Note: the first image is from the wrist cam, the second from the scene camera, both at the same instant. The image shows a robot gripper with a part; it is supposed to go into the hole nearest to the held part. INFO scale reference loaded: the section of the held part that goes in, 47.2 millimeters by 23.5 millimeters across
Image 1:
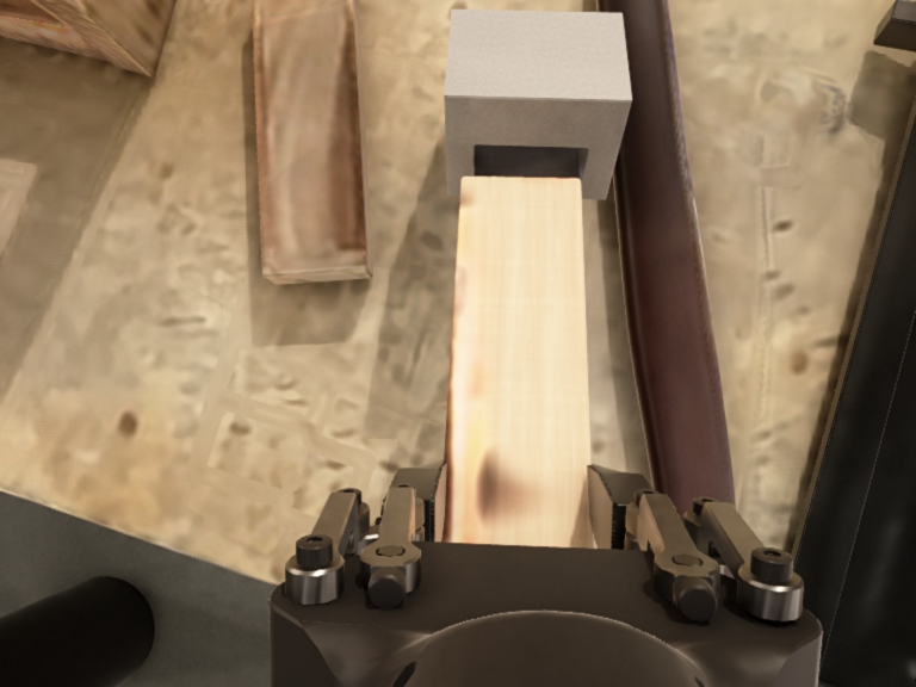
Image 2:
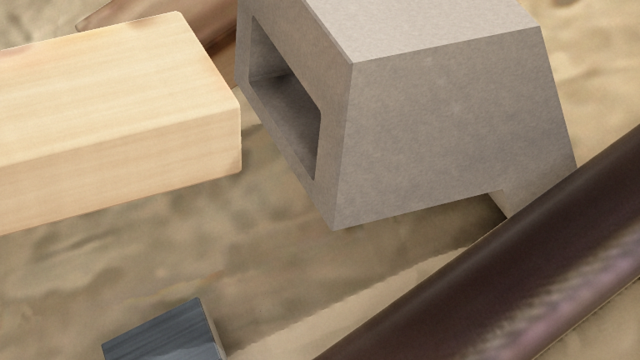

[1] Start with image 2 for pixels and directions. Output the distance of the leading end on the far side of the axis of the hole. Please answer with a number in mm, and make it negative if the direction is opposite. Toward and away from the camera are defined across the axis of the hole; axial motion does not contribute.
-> +0.5
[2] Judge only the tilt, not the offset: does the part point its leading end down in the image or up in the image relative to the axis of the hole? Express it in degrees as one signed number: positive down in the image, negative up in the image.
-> -2.3
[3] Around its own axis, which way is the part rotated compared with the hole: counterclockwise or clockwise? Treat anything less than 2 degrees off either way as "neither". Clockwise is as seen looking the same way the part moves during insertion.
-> neither
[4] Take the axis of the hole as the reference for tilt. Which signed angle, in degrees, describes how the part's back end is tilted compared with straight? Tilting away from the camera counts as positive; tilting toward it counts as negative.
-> +2.2°
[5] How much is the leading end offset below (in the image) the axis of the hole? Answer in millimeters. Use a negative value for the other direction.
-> -5.9
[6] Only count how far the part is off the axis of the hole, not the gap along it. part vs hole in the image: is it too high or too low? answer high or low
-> high
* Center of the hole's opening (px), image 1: (528, 167)
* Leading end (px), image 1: (519, 195)
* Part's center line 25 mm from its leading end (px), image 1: (518, 245)
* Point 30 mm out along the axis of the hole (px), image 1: (528, 221)
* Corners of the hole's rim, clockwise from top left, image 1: (473, 144), (589, 147), (580, 188), (472, 185)
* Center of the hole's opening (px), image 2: (282, 96)
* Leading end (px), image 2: (211, 89)
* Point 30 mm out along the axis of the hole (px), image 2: (180, 117)
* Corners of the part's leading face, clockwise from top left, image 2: (180, 8), (242, 103), (243, 173), (183, 76)
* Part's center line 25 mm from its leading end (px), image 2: (122, 110)
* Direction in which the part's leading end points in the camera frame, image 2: [0.91, -0.25, 0.32]
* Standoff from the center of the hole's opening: 19.7 mm
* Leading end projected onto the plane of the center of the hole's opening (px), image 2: (277, 75)
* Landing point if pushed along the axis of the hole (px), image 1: (519, 159)
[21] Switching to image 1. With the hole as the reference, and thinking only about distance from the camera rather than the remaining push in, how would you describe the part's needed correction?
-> Further from the camera
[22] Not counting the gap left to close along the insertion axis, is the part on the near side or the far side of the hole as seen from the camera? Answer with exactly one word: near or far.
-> near
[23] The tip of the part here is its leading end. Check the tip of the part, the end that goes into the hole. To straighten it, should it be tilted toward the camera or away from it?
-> Away from it
